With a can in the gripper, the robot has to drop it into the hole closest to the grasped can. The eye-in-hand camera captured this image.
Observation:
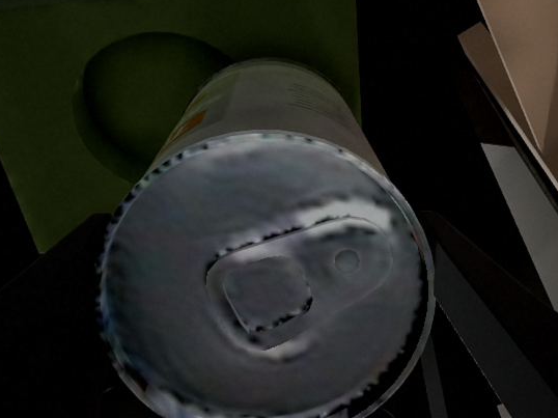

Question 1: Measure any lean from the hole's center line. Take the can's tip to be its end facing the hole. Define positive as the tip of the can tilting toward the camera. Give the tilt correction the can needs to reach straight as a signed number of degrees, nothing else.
18
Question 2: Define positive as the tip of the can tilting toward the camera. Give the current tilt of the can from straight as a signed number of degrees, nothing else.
-18
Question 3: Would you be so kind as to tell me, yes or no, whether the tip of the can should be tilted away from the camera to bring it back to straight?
No
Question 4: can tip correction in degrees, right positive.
-3
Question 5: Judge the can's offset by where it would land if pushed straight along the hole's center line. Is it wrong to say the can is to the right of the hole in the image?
No
